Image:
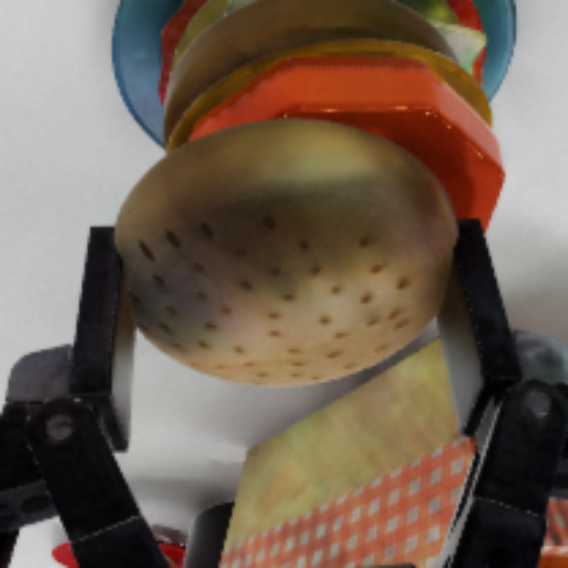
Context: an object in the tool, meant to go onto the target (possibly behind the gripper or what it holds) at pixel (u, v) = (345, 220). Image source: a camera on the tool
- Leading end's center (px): (283, 245)
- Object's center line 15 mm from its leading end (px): (287, 305)
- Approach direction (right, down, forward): [-0.09, -0.74, 0.67]
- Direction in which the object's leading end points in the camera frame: [-0.09, -0.69, 0.72]
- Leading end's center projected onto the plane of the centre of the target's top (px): (282, 233)
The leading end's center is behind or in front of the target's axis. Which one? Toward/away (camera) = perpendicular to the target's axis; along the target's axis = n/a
Behind
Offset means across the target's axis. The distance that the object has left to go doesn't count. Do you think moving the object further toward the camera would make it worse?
No
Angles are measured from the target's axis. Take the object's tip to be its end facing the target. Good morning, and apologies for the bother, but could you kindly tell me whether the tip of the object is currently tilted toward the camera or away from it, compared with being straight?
Away
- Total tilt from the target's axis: 4°
